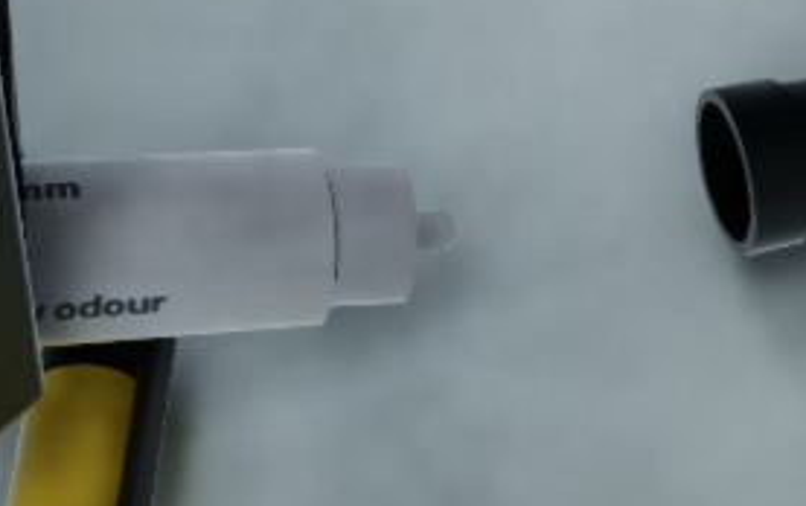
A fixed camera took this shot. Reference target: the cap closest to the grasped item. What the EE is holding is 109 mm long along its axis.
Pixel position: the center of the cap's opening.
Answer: [724, 172]
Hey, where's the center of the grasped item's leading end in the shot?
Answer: [456, 229]
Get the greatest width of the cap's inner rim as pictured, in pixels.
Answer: 144 px
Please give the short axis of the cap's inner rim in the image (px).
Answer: 40 px
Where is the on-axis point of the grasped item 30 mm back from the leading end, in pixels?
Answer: [117, 250]
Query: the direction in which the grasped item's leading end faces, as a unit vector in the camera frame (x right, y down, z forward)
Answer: [0.92, -0.02, 0.40]
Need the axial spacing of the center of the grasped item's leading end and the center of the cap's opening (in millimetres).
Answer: 26.9 mm
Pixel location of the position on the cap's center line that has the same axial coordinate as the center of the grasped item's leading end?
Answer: [454, 234]
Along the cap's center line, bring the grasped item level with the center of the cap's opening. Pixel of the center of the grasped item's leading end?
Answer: [730, 166]
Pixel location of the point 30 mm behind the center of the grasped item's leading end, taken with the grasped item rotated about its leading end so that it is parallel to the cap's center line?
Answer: [122, 306]
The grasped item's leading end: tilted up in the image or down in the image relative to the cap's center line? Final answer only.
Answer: Down
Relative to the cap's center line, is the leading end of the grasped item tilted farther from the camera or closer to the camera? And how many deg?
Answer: Farther, 11°
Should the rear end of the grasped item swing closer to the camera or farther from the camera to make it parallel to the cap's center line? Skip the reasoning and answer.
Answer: Farther
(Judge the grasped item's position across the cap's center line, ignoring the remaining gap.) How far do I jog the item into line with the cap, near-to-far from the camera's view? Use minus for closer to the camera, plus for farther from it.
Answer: +2.6 mm
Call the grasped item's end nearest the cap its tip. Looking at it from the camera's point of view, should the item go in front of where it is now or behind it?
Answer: behind
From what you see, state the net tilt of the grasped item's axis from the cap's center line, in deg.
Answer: 14°
